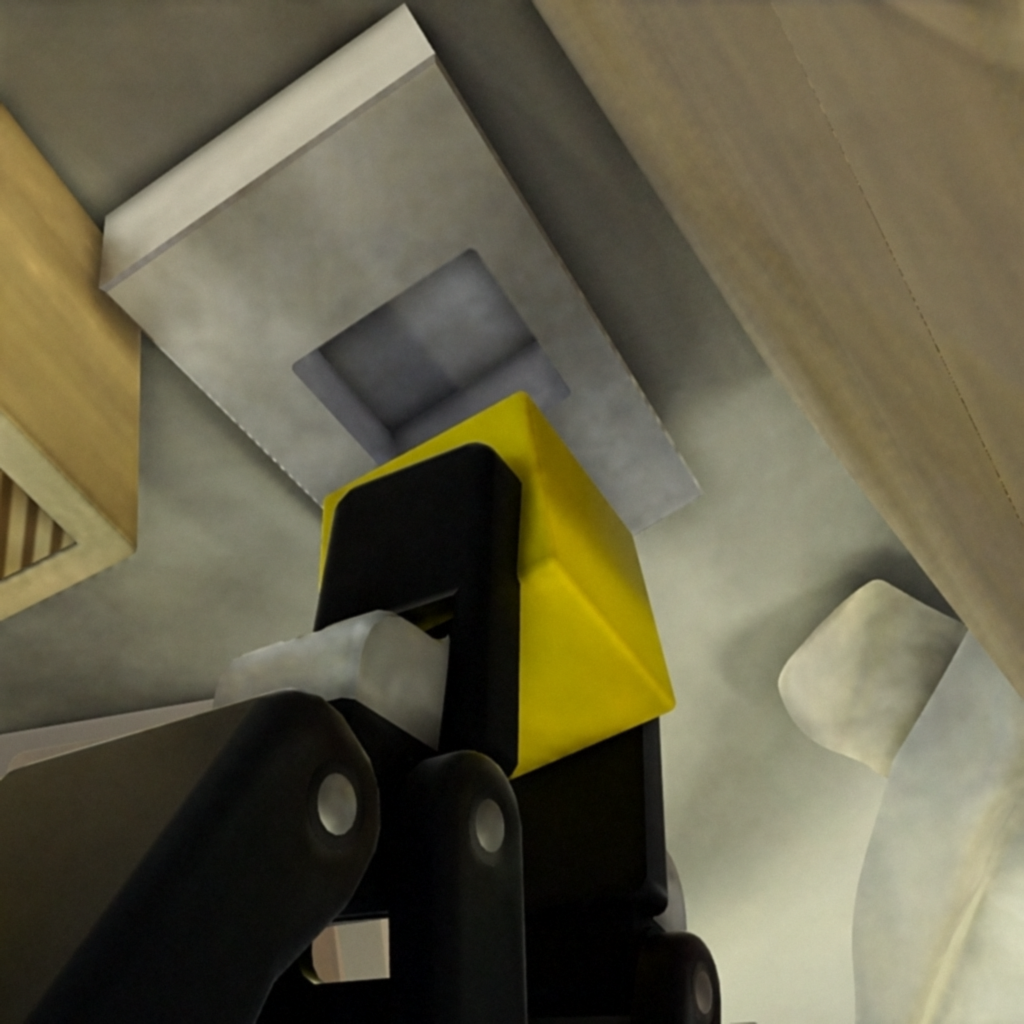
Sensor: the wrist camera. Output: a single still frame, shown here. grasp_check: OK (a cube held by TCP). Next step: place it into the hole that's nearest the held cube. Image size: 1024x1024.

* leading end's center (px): (482, 515)
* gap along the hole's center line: 29.8 mm

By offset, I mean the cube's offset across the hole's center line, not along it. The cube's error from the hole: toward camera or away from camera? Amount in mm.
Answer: Away from camera, 2.1 mm.

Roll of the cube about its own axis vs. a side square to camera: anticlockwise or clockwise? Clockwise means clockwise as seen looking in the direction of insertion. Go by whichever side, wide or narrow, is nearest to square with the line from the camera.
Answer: anticlockwise
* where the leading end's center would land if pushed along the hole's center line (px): (439, 392)
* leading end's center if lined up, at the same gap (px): (480, 503)
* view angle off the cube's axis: 42.2 deg

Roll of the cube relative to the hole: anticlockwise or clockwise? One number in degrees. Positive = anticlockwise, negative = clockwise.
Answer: 1.3
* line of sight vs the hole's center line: 34.4 deg

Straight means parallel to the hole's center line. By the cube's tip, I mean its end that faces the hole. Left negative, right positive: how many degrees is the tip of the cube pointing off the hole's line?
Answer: 8.6°

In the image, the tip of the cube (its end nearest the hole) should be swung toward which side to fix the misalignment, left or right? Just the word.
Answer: left
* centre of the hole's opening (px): (437, 381)
